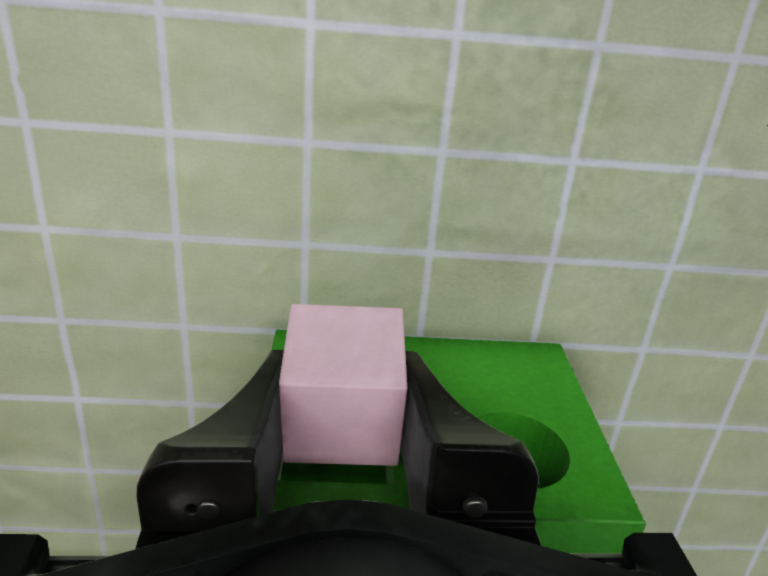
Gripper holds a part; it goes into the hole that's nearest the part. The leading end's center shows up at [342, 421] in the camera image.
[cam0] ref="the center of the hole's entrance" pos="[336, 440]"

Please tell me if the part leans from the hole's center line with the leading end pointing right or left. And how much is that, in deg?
right, 1 deg
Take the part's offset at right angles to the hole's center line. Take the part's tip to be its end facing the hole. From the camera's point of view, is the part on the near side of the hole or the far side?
The far side.
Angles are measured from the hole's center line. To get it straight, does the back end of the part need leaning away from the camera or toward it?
Away from the camera
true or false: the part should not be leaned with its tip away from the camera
true
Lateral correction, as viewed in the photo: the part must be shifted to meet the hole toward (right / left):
Left
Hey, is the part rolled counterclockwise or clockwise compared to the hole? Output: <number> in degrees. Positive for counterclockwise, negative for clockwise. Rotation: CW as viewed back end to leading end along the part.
0
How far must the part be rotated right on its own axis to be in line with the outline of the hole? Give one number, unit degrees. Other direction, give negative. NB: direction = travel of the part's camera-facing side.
0
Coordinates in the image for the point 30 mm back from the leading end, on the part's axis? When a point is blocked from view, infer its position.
[345, 354]
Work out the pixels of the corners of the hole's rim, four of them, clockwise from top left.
[285, 402], [389, 407], [394, 484], [273, 480]
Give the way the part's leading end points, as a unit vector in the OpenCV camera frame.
[-0.06, 0.79, 0.61]
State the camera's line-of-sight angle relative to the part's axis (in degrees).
41 deg
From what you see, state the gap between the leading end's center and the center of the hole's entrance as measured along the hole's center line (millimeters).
4.9 mm
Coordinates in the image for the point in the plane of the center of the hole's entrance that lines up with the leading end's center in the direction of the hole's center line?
[341, 432]
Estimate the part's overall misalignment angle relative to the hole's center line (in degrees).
9 deg
